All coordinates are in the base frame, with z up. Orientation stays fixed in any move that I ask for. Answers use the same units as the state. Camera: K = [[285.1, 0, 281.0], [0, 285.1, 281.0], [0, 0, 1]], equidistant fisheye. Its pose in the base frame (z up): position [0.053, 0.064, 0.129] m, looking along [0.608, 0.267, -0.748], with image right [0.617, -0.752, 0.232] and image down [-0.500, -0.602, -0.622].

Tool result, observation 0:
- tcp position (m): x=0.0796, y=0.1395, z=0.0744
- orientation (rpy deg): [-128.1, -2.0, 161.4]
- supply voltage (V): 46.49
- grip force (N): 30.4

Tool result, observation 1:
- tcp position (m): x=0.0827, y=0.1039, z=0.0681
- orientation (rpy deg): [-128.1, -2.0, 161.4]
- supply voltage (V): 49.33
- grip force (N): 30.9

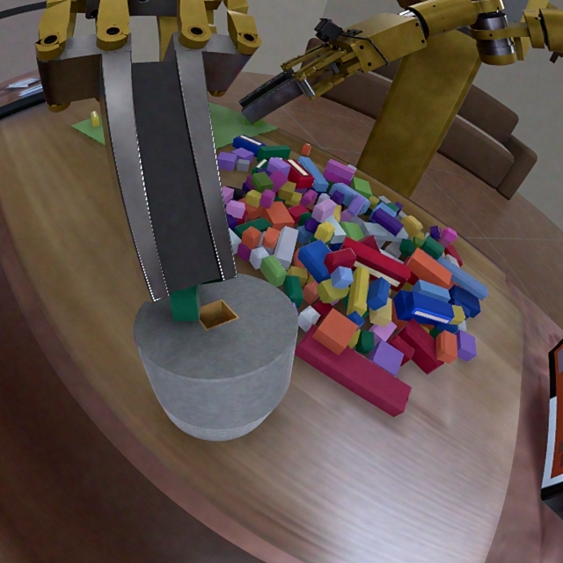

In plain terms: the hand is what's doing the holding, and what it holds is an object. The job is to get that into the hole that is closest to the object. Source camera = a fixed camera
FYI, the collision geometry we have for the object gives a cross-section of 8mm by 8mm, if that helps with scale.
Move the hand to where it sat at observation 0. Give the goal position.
x=0.0796, y=0.1395, z=0.0744
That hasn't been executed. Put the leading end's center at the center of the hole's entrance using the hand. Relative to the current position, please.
x=0.0071, y=-0.0052, z=-0.0018
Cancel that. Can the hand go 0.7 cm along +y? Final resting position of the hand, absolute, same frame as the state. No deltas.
x=0.0827, y=0.1109, z=0.0681
